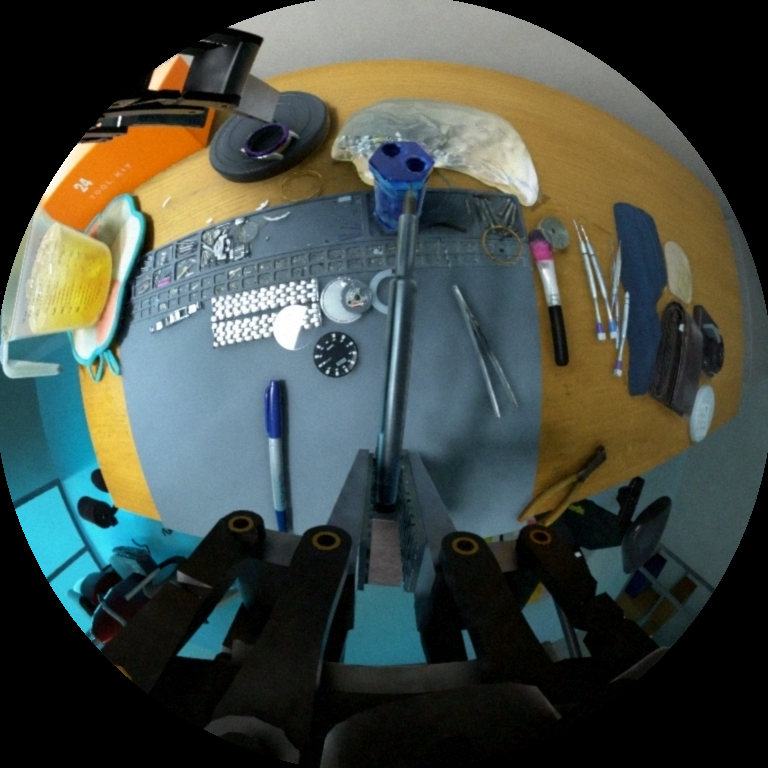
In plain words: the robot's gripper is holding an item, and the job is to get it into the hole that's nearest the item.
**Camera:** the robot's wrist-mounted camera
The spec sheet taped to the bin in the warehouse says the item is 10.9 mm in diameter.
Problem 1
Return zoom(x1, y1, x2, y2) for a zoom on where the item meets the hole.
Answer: zoom(310, 400, 450, 540)
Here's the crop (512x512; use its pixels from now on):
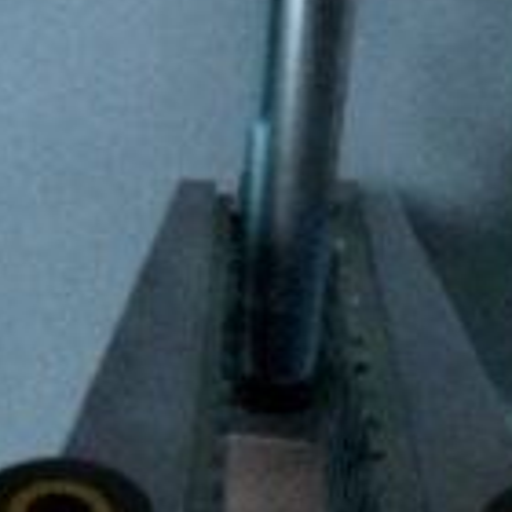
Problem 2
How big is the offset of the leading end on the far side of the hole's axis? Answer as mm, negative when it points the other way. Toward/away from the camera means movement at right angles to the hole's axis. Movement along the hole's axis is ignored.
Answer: -2
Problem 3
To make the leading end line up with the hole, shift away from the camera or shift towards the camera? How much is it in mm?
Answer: Away, 2 mm
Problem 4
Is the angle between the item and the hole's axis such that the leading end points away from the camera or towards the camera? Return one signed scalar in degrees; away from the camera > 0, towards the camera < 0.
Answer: 2
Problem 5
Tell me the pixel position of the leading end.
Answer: [271, 362]
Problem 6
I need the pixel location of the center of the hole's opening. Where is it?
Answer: [270, 384]
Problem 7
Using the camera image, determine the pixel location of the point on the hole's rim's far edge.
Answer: [272, 357]
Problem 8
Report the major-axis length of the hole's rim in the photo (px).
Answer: 107 px
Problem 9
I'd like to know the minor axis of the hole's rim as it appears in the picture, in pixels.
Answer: 58 px
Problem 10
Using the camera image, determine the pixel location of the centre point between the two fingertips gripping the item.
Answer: [278, 282]
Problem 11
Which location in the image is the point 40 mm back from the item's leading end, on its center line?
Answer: [300, 65]
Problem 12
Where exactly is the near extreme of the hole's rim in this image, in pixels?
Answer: [267, 414]
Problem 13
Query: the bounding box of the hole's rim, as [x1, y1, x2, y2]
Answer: [217, 356, 323, 415]
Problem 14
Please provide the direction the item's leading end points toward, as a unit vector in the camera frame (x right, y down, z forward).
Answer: [-0.08, 0.98, 0.18]
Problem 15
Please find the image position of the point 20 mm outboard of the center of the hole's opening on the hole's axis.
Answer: [282, 250]
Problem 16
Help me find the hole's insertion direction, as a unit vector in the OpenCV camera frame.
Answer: [-0.08, 0.99, 0.14]
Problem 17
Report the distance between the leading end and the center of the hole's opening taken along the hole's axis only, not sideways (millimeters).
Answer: 5 mm
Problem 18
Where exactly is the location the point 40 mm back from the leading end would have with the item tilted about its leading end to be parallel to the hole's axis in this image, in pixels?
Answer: [298, 61]
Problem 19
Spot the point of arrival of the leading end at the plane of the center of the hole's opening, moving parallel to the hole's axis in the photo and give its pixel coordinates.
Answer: [268, 391]
